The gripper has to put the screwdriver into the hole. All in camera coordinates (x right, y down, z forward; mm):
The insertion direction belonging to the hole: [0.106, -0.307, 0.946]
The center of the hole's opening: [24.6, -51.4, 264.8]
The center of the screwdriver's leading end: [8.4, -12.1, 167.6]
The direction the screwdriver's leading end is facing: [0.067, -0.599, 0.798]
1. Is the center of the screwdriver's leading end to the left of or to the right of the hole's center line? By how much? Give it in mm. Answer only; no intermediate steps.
Left, 5.1 mm

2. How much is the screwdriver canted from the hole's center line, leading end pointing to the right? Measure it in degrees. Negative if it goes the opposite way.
-2

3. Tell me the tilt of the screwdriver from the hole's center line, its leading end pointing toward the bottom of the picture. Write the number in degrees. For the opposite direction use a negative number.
-19

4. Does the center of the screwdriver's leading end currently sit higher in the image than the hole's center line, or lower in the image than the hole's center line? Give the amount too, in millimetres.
Lower, 7.4 mm
